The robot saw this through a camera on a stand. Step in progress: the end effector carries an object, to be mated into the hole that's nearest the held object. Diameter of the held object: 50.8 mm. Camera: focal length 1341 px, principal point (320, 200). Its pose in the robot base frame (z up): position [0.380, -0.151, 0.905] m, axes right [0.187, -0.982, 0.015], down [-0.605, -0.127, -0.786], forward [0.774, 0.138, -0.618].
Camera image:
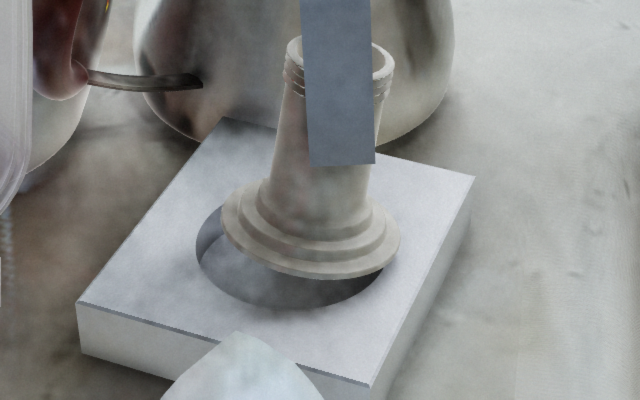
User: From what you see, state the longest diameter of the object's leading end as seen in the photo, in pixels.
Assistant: 181
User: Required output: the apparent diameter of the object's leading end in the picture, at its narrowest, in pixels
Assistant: 95
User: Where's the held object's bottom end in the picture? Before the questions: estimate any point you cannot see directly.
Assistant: (310, 228)
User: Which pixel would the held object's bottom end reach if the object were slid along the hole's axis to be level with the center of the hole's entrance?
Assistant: (310, 245)
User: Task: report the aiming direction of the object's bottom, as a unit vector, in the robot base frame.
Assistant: [-0.15, 0.11, -0.98]
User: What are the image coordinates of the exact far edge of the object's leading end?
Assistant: (308, 182)
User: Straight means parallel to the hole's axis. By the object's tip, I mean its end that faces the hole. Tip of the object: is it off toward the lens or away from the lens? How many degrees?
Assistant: Toward the lens, 7°
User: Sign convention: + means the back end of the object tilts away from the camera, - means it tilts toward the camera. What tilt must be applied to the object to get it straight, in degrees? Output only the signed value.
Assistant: -7
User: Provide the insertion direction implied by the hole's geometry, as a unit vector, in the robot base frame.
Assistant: [0.00, 0.00, -1.00]
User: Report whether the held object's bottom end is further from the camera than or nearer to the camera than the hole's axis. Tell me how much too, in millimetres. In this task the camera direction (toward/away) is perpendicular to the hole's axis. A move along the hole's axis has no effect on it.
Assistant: 0.3 mm nearer
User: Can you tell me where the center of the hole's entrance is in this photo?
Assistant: (292, 244)
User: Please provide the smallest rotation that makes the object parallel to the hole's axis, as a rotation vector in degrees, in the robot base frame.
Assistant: [-6, -9, 0]
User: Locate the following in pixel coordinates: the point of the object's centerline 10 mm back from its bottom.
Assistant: (315, 197)
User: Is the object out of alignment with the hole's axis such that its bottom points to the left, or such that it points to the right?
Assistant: left
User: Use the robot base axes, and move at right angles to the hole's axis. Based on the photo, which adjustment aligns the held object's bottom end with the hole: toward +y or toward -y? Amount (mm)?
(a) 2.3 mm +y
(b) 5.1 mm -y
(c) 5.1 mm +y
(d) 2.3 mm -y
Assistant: c
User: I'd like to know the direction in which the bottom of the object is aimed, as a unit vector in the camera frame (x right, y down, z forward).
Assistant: [-0.15, 0.85, 0.51]
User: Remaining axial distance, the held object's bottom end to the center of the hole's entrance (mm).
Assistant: 6.2 mm
